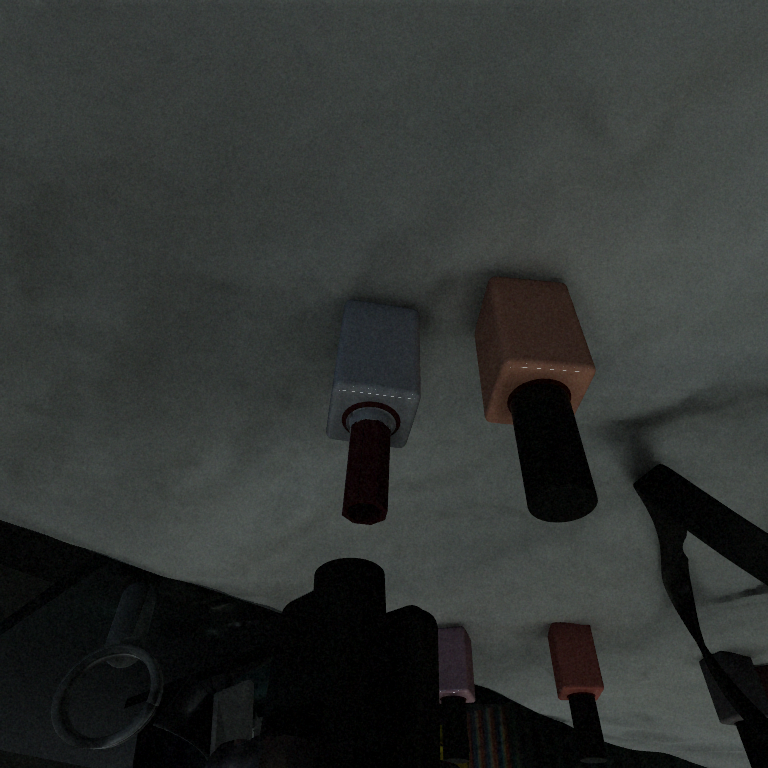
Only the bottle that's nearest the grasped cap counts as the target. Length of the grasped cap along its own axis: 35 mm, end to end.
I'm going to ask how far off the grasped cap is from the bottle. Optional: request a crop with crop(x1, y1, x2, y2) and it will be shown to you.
crop(280, 450, 450, 620)
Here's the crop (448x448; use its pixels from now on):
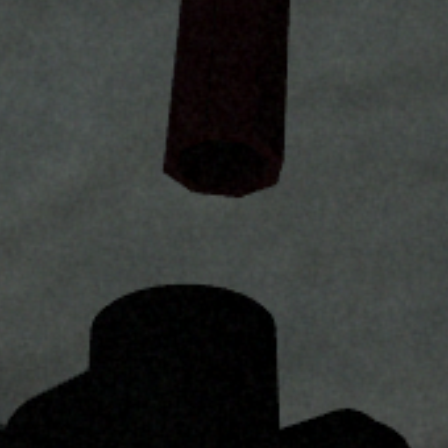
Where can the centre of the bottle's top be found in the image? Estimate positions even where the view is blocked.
(223, 165)
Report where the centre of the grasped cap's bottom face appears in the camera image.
(183, 329)
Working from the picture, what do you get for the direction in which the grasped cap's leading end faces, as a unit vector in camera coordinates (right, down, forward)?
[-0.04, -0.69, 0.73]
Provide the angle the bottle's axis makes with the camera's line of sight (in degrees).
59
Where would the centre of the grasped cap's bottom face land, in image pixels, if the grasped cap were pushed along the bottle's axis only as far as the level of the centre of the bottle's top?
(199, 149)
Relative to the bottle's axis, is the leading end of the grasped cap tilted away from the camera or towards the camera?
Away
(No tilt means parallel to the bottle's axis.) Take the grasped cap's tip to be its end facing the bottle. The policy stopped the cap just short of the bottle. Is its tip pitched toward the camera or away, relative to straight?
Its tip is pitched away from the camera.
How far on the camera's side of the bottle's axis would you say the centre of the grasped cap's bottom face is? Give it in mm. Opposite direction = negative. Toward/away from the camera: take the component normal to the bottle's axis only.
2.8
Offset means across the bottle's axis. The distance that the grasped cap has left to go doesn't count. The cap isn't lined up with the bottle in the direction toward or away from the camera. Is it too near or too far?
Too near
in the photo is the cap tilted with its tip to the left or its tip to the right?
left
